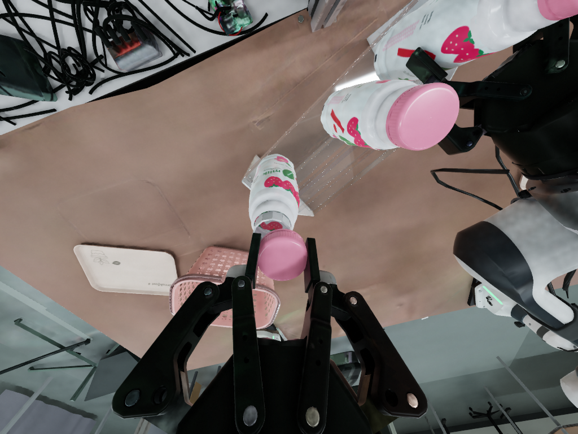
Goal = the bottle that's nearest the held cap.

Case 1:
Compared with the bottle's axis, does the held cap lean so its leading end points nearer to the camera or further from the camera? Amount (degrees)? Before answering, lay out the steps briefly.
If it were straight, the held cap would be seen about 40° from end-on
It's seen about 30° from end-on
Its back end leans 40 - 30 = 10° nearer to the camera, so its leading end points further from the camera
Final answer: further, 10°
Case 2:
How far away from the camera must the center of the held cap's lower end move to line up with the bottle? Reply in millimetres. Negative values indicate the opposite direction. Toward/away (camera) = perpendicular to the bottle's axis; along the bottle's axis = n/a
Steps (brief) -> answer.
Leading end at (282, 250), bottle at (272, 235)
Gap along the axis ≈ 10.9 mm
Pushed straight on, it lands at (282, 242)
Its miss has a component of 6.9 px further from the camera
Scale that way ≈ 0.92 px/mm
Offset = 6.9 / 0.92 = 7.5 mm
Final answer: -7.5
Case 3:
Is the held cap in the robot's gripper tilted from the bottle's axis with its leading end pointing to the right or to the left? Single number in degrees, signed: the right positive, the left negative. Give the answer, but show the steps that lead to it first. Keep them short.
Leading end at (282, 250)
10 mm back along its center line: (282, 256)
If it were straight, that would be at (282, 258)
The difference has a component of 0.0 px to the left
At about 1.25 px/mm, that's 0.0 / 1.25 = 0.0 mm
Its back end leans asin(0.0 / 10) = 0° that way
Final answer: 0
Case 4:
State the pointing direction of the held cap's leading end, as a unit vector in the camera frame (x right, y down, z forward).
[-0.05, -0.33, 0.94]
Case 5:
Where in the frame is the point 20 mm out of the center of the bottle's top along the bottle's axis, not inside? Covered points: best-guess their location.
(271, 250)
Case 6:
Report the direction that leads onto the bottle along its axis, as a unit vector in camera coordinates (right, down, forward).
[-0.05, -0.49, 0.87]
